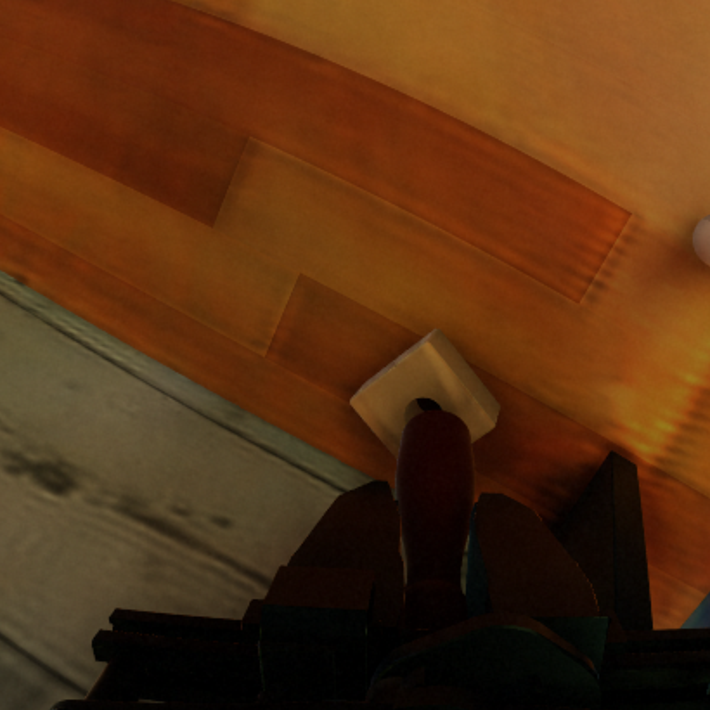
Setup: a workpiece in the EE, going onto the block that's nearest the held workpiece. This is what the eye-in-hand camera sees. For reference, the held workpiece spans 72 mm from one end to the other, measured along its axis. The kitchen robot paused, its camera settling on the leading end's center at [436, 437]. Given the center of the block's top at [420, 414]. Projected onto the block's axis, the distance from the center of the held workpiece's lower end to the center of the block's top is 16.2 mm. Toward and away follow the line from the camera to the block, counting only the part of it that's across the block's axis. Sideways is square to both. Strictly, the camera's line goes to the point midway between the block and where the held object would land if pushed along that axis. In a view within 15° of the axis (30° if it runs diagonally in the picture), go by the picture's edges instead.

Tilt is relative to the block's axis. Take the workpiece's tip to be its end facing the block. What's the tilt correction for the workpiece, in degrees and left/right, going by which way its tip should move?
13° right
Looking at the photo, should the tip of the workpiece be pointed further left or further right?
It should be pointed further right.
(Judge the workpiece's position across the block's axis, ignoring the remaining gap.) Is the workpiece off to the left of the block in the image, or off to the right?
It's off to the right.
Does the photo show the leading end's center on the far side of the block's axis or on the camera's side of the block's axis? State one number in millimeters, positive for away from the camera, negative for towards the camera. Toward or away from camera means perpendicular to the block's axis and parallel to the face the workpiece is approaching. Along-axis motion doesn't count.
-3
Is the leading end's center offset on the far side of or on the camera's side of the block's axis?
camera's side
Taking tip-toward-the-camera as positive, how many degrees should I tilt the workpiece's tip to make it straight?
-7 degrees
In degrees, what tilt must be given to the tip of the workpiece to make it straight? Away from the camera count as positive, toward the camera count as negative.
+7°
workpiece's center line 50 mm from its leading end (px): [433, 586]
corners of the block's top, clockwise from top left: [347, 401], [427, 340], [496, 427], [414, 482]
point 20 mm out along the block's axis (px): [405, 442]
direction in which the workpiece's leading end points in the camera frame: [-0.01, -0.59, 0.81]
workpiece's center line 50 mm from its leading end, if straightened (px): [389, 540]
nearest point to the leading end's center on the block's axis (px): [408, 436]
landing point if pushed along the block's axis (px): [446, 415]
